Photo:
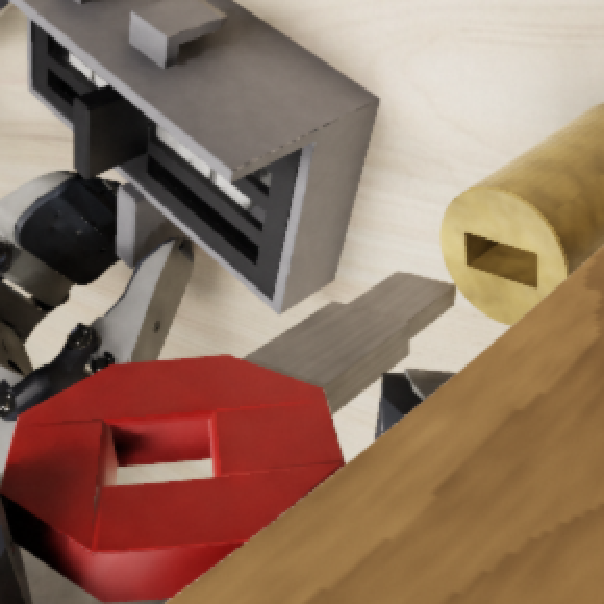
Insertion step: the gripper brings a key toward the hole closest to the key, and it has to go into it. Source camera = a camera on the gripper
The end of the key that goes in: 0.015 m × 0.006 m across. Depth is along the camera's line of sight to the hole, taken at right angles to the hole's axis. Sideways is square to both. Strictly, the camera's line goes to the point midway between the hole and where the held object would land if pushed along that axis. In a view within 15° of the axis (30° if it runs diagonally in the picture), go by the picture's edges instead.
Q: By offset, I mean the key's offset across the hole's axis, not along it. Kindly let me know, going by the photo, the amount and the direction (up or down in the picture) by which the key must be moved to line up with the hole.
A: Down, 4 mm
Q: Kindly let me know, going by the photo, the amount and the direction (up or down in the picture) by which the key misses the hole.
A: Up, 4 mm
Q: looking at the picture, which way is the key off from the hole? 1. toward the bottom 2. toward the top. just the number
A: 2
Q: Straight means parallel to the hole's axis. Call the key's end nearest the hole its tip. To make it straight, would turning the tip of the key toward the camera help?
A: Yes
